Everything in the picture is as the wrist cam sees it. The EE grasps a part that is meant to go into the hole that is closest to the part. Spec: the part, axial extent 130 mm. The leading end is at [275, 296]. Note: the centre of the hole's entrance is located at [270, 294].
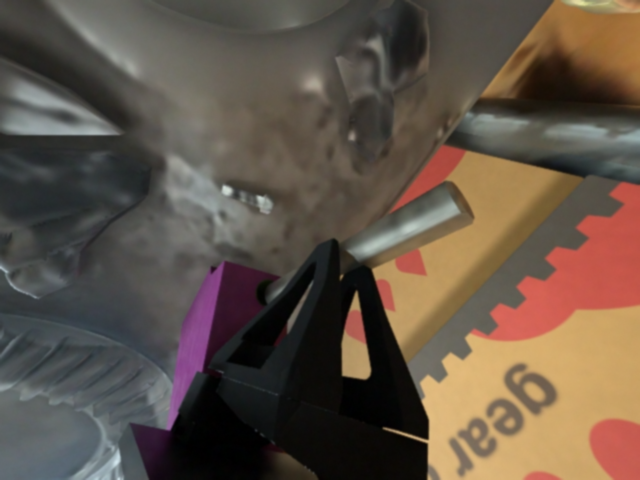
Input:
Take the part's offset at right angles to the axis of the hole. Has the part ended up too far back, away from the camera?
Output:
Yes

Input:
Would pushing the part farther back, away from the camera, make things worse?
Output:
Yes

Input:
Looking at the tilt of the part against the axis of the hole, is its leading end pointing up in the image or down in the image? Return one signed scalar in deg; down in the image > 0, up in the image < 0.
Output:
-3

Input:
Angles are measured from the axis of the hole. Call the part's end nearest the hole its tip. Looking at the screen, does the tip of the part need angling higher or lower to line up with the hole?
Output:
Lower

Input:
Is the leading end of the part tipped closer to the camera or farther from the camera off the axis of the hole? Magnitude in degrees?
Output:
Closer, 2°

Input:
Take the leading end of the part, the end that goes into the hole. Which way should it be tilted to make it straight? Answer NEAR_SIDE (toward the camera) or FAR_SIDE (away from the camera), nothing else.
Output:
FAR_SIDE
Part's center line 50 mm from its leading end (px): [323, 272]
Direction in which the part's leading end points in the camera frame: [-0.67, 0.43, 0.60]
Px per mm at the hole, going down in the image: 1.4
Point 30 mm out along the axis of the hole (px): [293, 278]
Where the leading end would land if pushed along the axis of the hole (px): [274, 297]
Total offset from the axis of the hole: 4 mm
